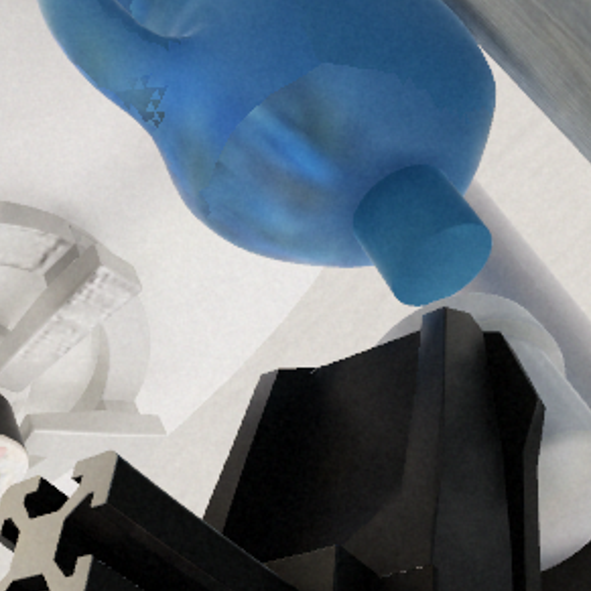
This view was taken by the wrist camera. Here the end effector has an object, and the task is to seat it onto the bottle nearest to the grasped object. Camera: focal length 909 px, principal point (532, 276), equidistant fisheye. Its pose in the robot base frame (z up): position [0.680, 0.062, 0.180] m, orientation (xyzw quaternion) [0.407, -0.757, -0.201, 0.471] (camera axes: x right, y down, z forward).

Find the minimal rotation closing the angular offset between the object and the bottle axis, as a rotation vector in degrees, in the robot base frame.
[-3, -20, 0]
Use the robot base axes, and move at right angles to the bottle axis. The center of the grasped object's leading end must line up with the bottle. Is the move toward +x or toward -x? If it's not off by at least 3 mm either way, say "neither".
-x
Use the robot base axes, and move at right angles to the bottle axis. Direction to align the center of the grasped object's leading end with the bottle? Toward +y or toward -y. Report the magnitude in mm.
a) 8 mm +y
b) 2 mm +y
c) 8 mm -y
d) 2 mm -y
c
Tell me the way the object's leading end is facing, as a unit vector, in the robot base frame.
[-0.35, 0.05, -0.94]
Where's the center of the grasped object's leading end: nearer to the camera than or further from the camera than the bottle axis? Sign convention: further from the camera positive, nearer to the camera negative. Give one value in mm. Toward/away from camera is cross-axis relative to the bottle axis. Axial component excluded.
-5
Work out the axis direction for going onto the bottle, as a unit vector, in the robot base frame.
[0.00, 0.00, -1.00]
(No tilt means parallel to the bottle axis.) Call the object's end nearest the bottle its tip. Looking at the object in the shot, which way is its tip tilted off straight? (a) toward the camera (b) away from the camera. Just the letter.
b
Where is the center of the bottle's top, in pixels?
(444, 267)
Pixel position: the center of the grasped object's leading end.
(450, 384)
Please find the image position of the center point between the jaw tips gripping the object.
(457, 414)
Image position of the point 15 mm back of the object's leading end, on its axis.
(508, 461)
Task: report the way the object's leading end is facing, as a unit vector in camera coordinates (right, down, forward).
[-0.48, -0.46, 0.75]
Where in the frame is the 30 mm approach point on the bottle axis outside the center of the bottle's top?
(572, 440)
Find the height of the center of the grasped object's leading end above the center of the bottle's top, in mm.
17
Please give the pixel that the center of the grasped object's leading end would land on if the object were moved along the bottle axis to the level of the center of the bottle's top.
(383, 285)
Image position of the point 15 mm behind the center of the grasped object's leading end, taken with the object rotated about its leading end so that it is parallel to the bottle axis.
(518, 483)
